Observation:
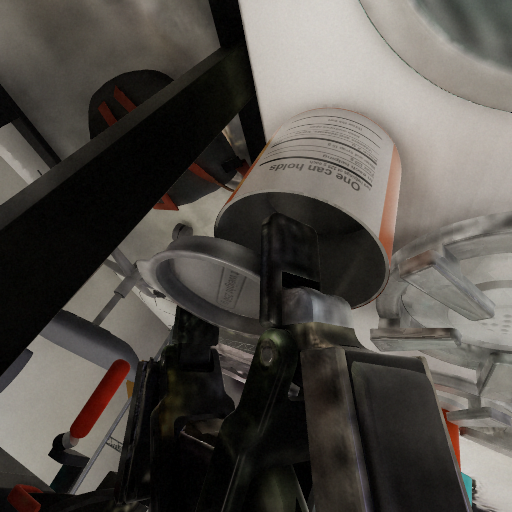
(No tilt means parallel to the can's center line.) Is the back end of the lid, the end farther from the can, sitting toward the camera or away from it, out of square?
Away from it
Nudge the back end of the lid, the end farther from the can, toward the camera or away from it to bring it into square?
Toward the camera
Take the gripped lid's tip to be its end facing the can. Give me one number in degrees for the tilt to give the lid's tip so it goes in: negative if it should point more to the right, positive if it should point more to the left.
-3.2°
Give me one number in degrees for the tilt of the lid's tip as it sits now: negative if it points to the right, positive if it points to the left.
+3.2°
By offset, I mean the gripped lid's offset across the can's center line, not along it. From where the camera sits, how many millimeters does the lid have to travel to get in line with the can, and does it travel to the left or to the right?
18.4 mm, to the right
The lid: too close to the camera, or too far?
Too far
